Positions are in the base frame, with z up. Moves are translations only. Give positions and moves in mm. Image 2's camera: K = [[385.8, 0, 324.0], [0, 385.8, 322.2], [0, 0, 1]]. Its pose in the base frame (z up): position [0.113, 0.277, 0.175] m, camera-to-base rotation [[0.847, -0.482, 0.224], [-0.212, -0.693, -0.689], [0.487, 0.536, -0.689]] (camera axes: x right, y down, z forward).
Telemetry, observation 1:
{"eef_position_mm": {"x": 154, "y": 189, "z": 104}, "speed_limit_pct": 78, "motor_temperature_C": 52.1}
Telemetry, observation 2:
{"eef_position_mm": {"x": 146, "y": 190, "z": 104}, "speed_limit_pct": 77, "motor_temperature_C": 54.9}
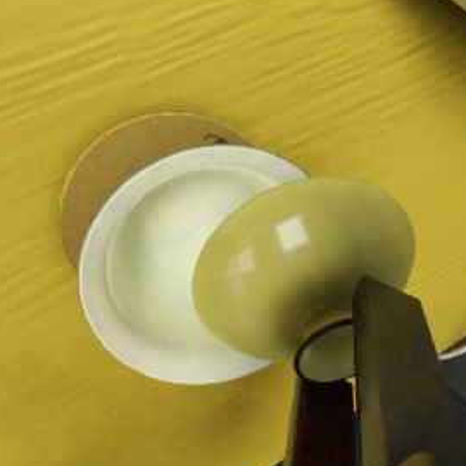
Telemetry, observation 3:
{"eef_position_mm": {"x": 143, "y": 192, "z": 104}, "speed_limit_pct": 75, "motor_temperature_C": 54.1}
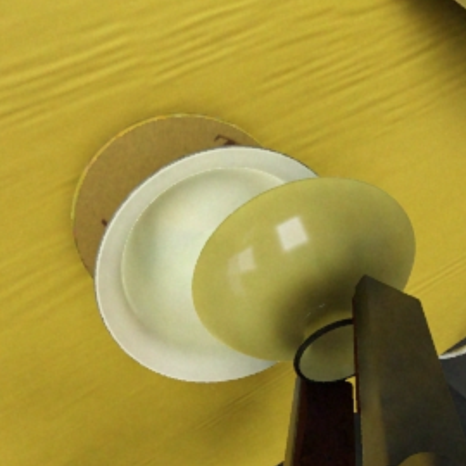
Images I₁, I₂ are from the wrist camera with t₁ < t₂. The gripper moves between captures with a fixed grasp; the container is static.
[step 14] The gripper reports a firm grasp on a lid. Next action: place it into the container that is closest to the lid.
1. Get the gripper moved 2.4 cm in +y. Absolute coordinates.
{"x": 143, "y": 216, "z": 104}

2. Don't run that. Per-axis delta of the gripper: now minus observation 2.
{"x": -3, "y": 2, "z": 0}
